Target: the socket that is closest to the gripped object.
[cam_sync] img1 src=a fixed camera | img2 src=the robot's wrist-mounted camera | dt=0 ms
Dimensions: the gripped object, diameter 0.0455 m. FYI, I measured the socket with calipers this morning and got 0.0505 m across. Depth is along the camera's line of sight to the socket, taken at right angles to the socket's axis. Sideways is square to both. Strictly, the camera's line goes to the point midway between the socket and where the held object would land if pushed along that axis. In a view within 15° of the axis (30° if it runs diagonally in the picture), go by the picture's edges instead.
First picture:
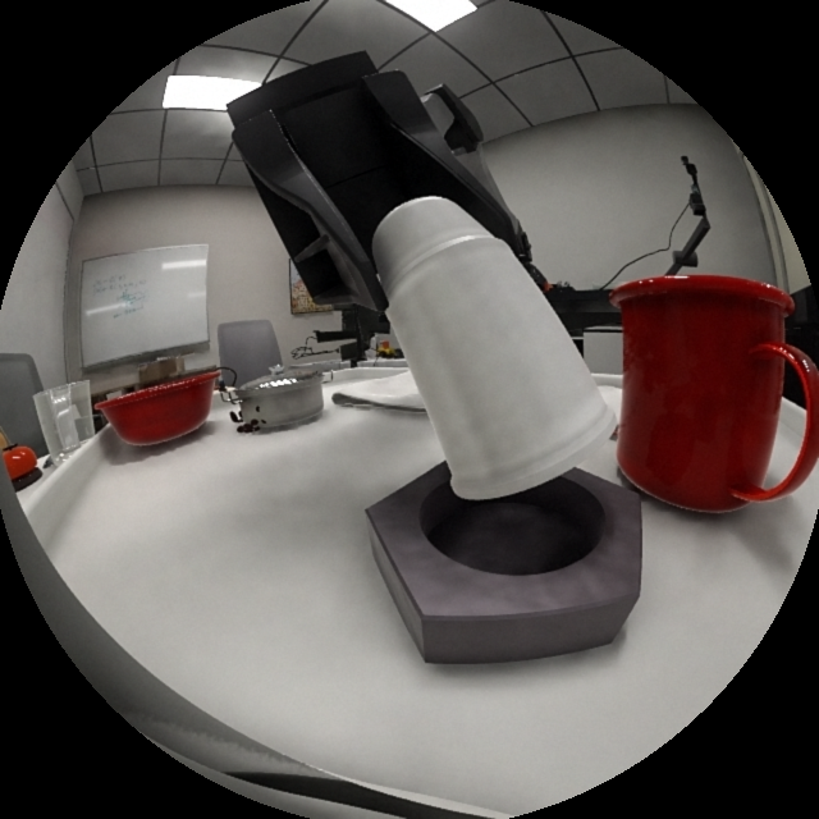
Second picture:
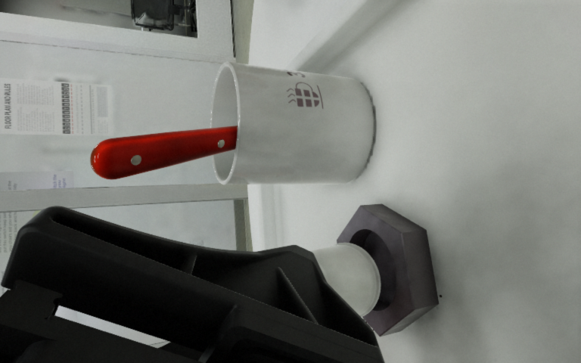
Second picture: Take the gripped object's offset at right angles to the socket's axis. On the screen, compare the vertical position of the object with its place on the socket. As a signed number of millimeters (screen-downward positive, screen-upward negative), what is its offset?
+4 mm
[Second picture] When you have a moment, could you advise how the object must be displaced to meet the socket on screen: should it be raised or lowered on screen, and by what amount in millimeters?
Raised, 4 mm
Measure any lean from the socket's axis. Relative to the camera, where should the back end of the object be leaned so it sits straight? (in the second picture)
Away from the camera
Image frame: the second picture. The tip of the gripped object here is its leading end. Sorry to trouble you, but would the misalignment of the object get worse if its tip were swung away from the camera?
Yes
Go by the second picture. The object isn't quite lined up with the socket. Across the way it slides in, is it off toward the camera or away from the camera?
away
